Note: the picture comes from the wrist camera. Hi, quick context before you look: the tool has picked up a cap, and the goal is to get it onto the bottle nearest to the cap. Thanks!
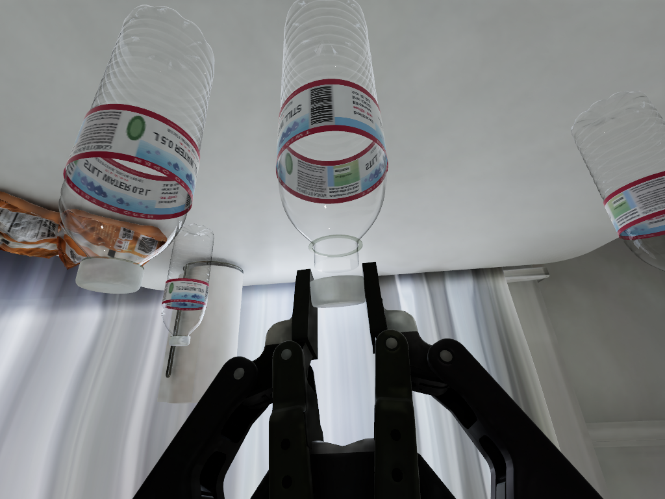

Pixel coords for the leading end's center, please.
[337, 281]
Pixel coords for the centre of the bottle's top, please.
[336, 266]
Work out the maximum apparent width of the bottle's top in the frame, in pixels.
45 px
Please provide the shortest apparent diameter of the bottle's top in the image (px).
15 px
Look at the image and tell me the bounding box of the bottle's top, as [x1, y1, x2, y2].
[314, 258, 359, 273]
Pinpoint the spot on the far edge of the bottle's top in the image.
[337, 273]
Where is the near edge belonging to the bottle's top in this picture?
[336, 257]
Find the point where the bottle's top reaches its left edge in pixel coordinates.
[314, 267]
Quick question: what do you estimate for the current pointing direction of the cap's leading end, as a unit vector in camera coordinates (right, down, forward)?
[-0.09, -0.95, 0.28]
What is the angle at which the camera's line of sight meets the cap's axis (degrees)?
80°
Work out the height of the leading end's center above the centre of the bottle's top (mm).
7.1 mm
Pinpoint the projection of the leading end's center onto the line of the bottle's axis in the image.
[337, 279]
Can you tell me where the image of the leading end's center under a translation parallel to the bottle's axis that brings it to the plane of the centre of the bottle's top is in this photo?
[336, 267]
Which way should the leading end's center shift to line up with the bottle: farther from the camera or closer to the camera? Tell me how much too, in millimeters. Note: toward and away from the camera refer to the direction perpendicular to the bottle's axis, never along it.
Closer, 2.2 mm
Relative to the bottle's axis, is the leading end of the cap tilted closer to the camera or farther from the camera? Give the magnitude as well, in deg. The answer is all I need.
Closer, 6°
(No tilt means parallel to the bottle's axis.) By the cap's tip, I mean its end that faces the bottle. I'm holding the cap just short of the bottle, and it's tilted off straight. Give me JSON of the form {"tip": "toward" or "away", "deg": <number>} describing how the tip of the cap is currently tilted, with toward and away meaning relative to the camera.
{"tip": "toward", "deg": 6}
